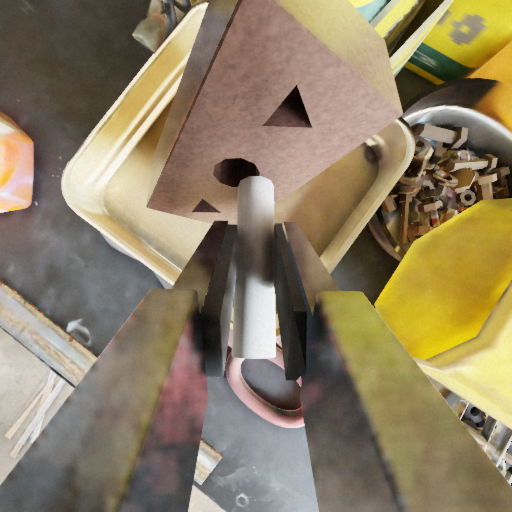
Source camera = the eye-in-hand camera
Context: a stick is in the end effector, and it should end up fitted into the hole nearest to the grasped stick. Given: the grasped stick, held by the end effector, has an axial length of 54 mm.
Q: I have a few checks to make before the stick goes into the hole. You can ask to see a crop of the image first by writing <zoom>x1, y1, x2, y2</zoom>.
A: <zoom>150, 100, 360, 310</zoom>
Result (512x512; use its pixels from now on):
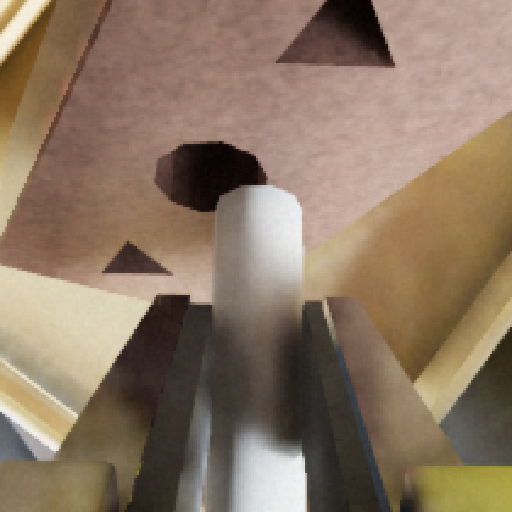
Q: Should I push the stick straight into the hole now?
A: No. Move the stick 7 mm left and 6 mm towards the camera. Then slide it straight in.
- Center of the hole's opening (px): [210, 179]
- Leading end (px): [258, 210]
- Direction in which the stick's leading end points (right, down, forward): [0.01, -0.96, 0.29]
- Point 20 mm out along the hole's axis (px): [207, 319]
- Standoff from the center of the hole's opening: 1 mm
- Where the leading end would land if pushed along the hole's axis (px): [258, 206]
